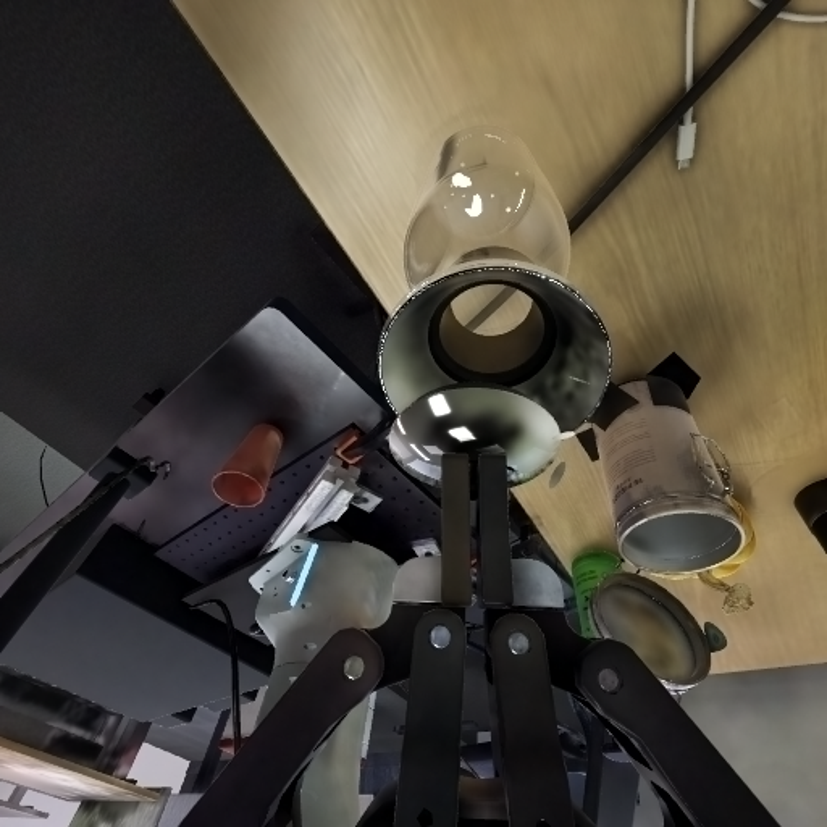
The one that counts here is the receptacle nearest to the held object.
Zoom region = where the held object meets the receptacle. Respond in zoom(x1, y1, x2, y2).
zoom(180, 130, 660, 610)
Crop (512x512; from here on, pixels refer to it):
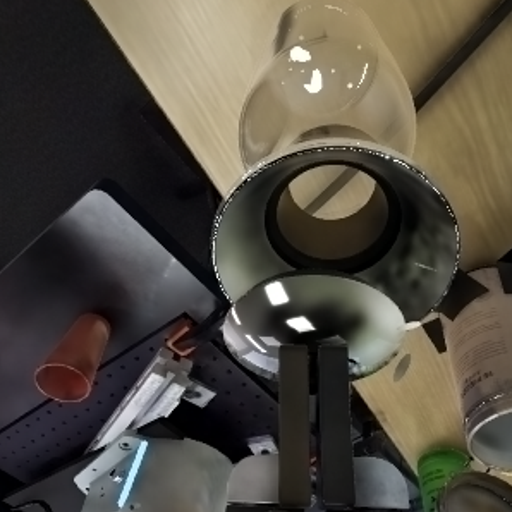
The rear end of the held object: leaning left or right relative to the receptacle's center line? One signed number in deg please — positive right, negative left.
1
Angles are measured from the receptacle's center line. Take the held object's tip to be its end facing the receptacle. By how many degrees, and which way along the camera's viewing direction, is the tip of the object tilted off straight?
9° toward the camera
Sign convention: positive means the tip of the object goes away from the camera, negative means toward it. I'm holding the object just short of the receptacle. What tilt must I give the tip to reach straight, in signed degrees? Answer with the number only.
9
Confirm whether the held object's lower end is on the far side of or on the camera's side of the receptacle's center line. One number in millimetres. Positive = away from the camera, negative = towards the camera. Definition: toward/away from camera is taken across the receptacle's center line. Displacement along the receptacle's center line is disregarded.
-1
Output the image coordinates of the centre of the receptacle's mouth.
(329, 262)
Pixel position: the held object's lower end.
(312, 318)
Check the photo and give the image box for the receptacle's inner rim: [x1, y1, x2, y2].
[215, 150, 453, 345]
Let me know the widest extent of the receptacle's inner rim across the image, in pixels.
238 px
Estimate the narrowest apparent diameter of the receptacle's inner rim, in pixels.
194 px
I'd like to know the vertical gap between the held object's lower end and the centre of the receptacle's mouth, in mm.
30 mm
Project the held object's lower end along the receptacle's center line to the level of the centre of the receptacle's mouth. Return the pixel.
(313, 260)
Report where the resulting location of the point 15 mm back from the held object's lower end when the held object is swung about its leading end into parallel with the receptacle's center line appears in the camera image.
(311, 355)
